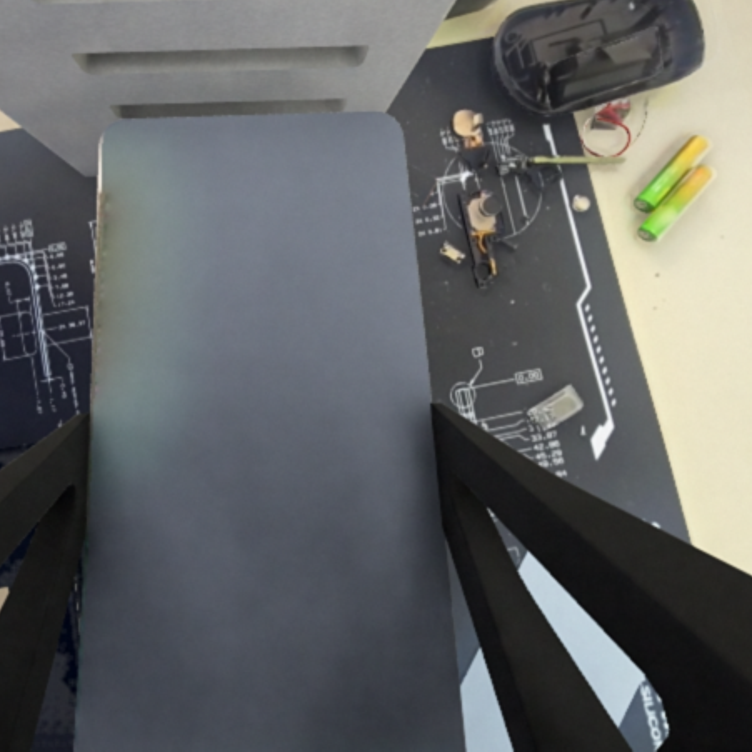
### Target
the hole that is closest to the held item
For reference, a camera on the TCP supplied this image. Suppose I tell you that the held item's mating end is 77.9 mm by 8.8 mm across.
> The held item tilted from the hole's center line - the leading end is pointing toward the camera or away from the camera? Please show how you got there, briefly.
If it were straight, the held item would be seen about 67° from end-on
It's seen about 60° from end-on
Its back end leans 67 - 60 = 7° toward the camera, so its leading end points away from the camera
So: Away

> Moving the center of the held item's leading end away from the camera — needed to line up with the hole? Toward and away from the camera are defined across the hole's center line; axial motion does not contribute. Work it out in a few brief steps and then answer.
Leading end at [251, 121], hole at [221, 60]
Gap along the axis ≈ 19.4 mm
Pushed straight in, it lands at [249, 51]
Its miss has a component of 9.0 px toward the camera
Scale that way ≈ 2.02 px/mm
Offset = 9.0 / 2.02 = 4.5 mm
So: Yes

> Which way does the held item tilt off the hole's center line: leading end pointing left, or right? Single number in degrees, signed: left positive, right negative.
0

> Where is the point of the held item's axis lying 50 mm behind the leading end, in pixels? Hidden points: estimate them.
[257, 308]

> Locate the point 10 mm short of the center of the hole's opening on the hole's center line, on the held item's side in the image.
[222, 95]

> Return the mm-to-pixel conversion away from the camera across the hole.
2.0

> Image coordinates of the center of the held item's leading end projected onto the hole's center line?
[223, 128]
